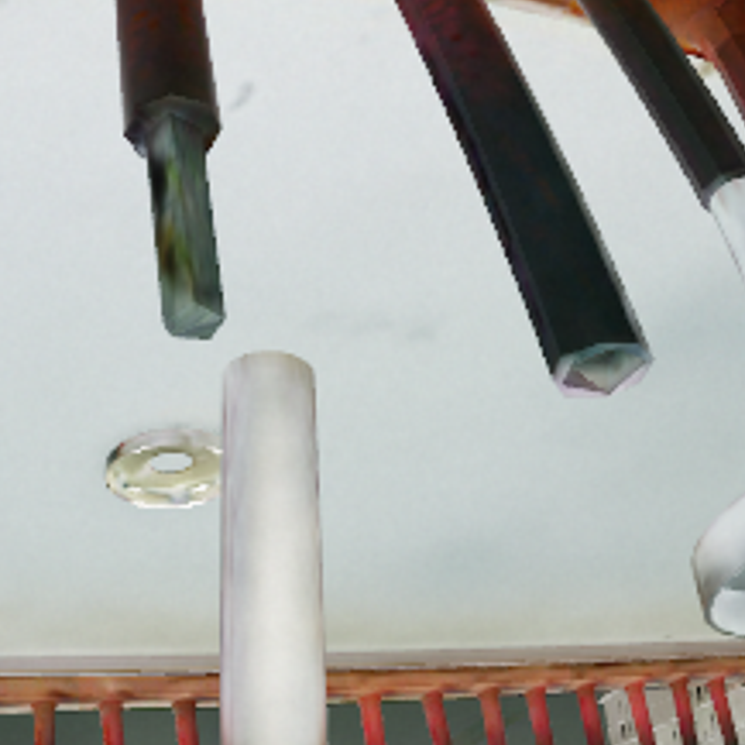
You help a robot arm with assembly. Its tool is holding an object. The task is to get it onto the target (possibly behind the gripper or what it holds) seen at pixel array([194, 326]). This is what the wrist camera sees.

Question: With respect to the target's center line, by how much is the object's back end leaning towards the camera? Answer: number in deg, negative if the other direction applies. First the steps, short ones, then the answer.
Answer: If it were straight, the object would be seen about 57° from end-on
It's seen about 57° from end-on
Its back end leans 57 - 57 = 0°
=> 0
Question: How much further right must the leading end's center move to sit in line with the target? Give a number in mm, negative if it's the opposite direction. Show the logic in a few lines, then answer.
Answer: Leading end at (268, 376), target at (194, 326)
Gap along the axis ≈ 10.7 mm
Pushed straight on, it lands at (260, 313)
Its miss has a component of 67.2 px right
Scale that way ≈ 7.2 px/mm
Offset = 67.2 / 7.2 = 9.3 mm
=> -9.3
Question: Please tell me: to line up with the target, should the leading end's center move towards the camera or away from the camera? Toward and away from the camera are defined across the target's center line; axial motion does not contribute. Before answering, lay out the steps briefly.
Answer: Leading end at (268, 376), target at (194, 326)
Gap along the axis ≈ 10.7 mm
Pushed straight on, it lands at (260, 313)
Its miss has a component of 7.0 px towards the camera
Scale that way ≈ 4.27 px/mm
Offset = 7.0 / 4.27 = 1.6 mm
=> away
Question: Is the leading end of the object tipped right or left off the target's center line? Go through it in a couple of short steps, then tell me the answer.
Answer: Leading end at (268, 376)
30 mm back along its center line: (271, 587)
If it were straight, that would be at (291, 585)
The difference has a component of 20.3 px left
At about 8.31 px/mm, that's 20.3 / 8.31 = 2.4 mm
Its back end leans asin(2.4 / 30) = 5° that way, so its leading end points right
=> right
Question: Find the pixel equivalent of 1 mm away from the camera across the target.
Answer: 4.2
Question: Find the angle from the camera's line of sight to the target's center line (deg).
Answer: 53
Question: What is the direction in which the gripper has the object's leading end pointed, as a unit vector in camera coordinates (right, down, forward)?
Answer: [0.00, -0.93, 0.35]
